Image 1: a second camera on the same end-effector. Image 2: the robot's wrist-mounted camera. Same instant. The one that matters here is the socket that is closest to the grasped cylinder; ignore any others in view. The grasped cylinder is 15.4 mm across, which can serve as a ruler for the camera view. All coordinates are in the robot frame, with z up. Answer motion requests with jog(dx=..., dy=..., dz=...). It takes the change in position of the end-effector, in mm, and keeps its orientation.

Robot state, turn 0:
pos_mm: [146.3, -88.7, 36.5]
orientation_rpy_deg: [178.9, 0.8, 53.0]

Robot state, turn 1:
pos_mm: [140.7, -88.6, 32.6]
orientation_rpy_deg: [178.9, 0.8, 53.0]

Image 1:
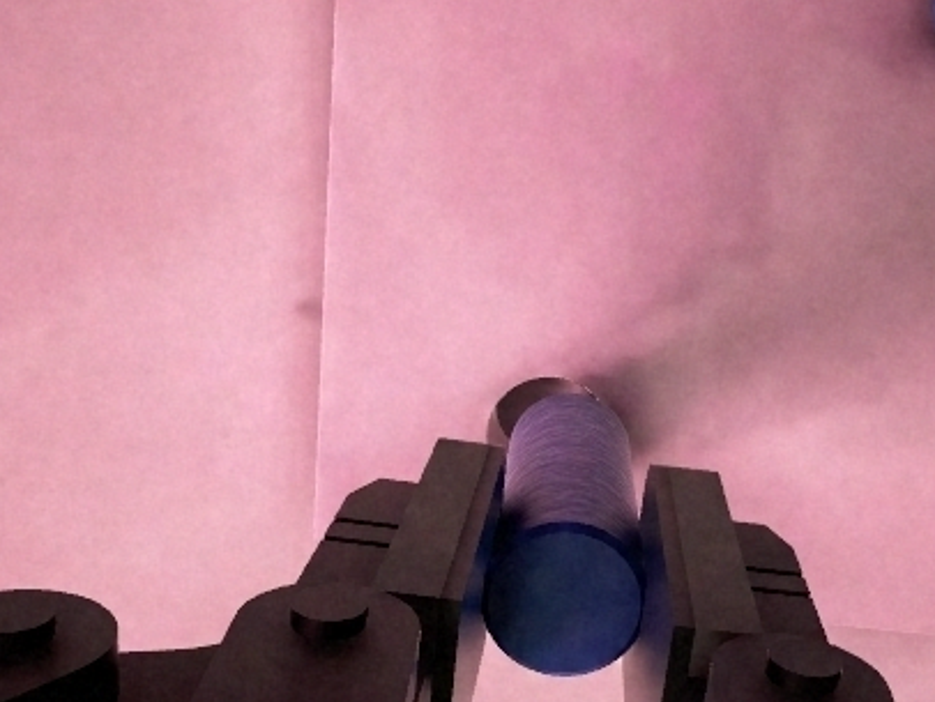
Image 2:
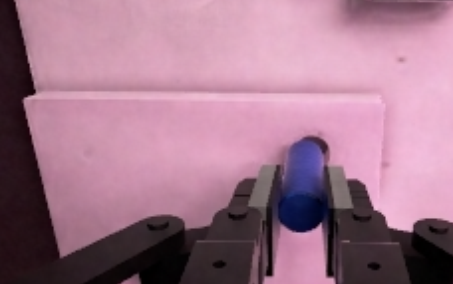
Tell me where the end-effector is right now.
[140.7, -88.6, 32.6]
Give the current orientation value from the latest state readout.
[178.9, 0.8, 53.0]
